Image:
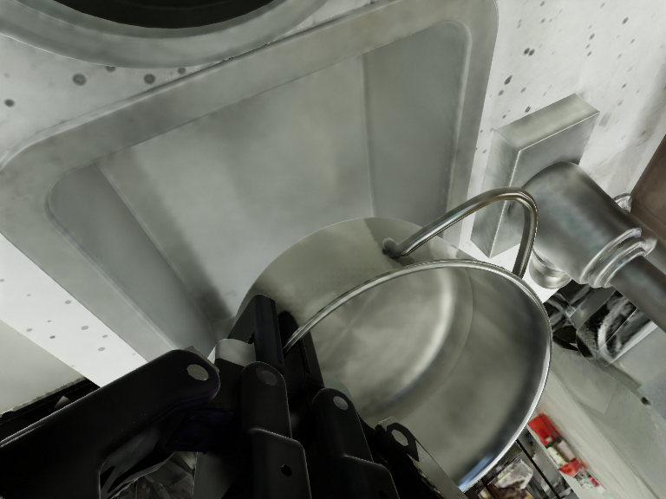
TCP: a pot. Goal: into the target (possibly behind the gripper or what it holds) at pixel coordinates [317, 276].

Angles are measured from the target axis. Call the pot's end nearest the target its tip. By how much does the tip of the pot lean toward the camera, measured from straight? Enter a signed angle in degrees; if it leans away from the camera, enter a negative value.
-23.7°
